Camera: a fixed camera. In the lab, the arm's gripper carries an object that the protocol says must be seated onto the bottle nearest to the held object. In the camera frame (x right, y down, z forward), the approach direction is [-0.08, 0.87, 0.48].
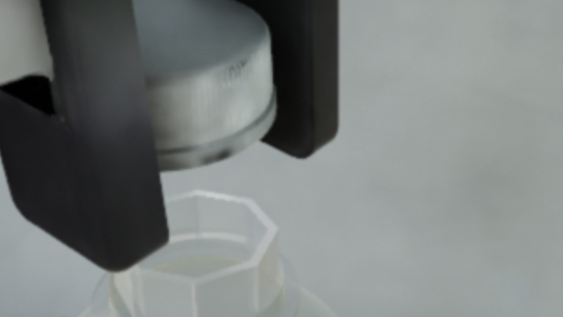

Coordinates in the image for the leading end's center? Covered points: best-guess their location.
[168, 111]
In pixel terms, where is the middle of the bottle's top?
[195, 233]
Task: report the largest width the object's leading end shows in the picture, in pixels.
223
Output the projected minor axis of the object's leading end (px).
110
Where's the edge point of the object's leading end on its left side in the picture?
[53, 119]
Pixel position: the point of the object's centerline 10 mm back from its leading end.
[161, 43]
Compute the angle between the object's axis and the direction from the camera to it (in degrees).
59
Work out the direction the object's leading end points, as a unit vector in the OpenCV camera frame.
[-0.07, 0.83, 0.56]
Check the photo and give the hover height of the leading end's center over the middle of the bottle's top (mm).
18.3
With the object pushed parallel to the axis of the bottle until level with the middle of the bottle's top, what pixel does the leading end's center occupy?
[176, 223]
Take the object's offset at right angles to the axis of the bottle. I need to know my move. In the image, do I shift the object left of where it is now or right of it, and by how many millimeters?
Right of it, 2.6 mm
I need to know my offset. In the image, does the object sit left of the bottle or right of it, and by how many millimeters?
Left of it, 2.6 mm
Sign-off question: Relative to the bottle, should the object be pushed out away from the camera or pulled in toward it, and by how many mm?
In toward the camera, 2.9 mm
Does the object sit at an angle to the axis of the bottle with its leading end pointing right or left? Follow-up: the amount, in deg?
2 degrees right
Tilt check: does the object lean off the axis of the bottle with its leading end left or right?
Right
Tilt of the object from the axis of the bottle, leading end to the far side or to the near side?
Far side
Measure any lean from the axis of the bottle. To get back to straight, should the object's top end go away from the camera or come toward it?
Away
